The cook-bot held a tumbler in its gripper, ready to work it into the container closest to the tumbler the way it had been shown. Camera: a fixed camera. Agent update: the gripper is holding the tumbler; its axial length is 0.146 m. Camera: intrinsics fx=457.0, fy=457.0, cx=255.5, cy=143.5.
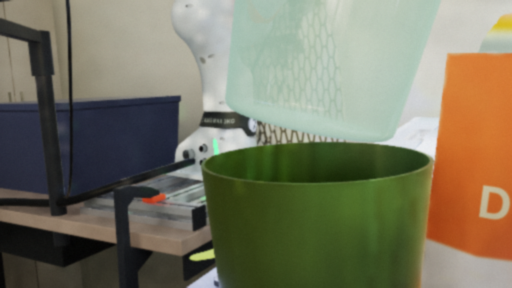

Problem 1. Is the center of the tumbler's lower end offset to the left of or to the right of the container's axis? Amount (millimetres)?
2 mm left
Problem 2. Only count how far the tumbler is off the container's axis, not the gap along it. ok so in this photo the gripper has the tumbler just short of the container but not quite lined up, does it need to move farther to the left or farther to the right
farther to the right
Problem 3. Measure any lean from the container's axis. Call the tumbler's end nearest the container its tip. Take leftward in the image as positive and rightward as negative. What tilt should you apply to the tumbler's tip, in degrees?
-14°
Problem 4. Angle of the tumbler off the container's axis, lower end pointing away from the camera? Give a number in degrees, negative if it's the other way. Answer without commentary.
1
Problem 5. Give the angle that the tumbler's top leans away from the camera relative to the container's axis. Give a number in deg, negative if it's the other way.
-1
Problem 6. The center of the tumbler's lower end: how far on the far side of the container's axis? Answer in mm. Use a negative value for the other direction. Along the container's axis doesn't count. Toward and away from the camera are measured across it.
-12
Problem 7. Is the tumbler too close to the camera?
Yes.
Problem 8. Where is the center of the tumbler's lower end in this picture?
(307, 122)
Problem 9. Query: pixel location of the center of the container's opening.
(313, 158)
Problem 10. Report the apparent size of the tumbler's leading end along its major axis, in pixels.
170
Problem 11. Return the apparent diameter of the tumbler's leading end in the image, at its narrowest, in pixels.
21
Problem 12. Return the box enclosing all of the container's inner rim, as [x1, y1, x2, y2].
[205, 142, 429, 184]
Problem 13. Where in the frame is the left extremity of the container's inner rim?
(206, 161)
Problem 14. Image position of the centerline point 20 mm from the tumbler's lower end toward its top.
(321, 58)
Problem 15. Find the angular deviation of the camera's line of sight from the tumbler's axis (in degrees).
83
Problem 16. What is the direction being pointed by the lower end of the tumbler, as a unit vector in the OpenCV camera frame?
[-0.19, 0.96, 0.19]
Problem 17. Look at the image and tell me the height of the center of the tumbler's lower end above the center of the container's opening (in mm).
14
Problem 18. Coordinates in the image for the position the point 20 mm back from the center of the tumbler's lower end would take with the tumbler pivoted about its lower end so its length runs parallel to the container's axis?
(305, 57)
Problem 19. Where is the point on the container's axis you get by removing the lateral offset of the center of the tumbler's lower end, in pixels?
(312, 118)
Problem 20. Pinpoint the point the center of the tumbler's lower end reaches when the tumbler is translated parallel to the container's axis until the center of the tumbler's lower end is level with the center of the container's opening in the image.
(308, 165)
